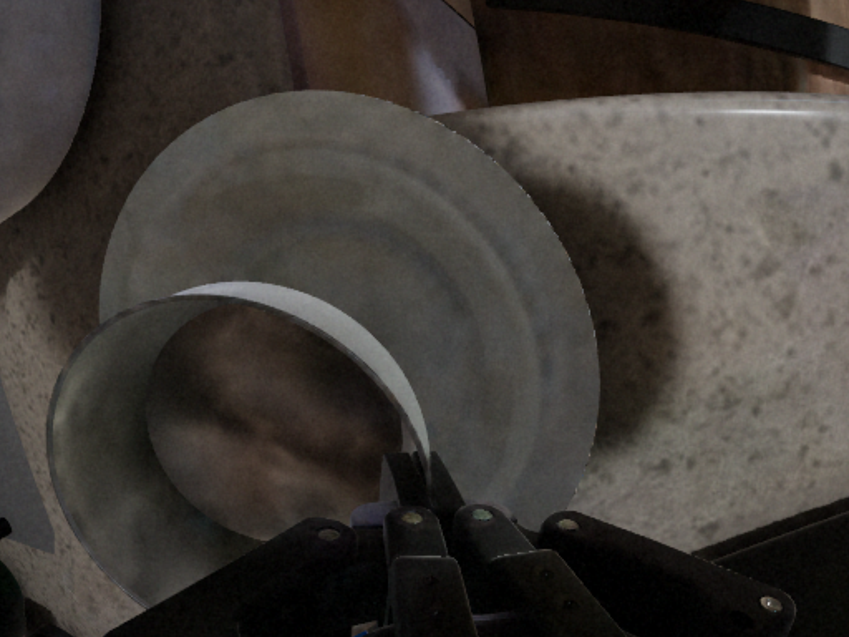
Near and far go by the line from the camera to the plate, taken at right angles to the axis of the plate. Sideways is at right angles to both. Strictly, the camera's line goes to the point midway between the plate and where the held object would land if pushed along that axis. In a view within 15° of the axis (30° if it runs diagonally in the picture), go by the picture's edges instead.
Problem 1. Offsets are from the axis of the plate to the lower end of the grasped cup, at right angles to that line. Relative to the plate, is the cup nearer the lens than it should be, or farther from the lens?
Nearer
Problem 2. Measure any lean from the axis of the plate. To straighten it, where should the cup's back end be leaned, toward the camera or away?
It should be leaned away from the camera.
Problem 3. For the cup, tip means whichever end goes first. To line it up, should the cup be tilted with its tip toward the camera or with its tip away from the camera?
Tilt it 10° with its tip toward the camera.
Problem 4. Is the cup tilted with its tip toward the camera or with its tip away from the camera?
It's tilted 10° with its tip away from the camera.
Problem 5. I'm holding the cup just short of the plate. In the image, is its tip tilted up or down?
Up
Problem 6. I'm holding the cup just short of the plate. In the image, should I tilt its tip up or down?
Down
